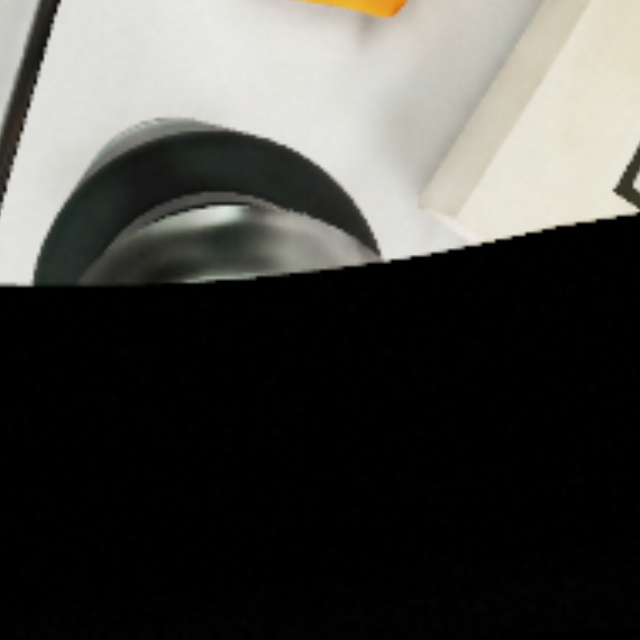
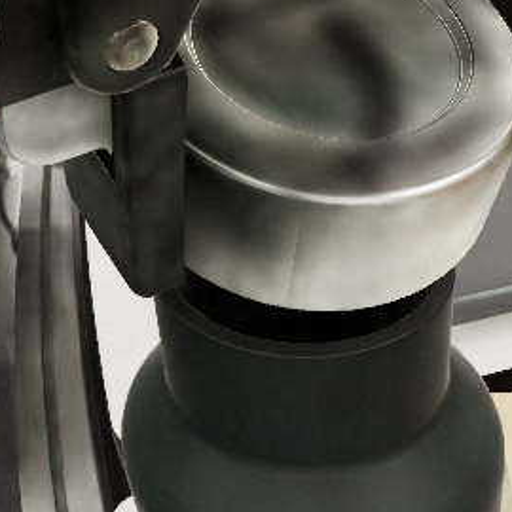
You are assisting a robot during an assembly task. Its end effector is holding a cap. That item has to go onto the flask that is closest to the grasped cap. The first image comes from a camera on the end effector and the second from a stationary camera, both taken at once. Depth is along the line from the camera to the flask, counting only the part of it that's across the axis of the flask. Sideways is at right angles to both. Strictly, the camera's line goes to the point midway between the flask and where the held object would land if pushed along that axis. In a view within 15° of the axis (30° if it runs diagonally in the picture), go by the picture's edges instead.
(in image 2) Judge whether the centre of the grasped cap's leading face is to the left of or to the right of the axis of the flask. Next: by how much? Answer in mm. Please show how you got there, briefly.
Leading end at [305, 145], flask at [302, 253]
Gap along the axis ≈ 18.5 mm
Pushed straight on, it lands at [305, 253]
Its miss has a component of 3.3 px to the right
Scale that way ≈ 6.31 px/mm
Offset = 3.3 / 6.31 = 0.5 mm
Final answer: 0.5 mm right
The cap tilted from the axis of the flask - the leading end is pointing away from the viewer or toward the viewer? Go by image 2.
away
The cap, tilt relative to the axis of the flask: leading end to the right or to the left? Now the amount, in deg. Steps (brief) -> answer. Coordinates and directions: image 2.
Leading end at [305, 145]
20 mm back along its center line: [328, 39]
If it were straight, that would be at [311, 12]
The difference has a component of 18.0 px to the right
At about 7.34 px/mm, that's 18.0 / 7.34 = 2.5 mm
Its back end leans asin(2.5 / 20) = 7° that way, so its leading end points to the left
Final answer: 7° left
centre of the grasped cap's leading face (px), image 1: [237, 372]
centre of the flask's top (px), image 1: [225, 347]
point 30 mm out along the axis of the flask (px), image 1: [241, 387]
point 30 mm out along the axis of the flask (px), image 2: [304, 70]
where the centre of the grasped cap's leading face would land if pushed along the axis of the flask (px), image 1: [228, 348]
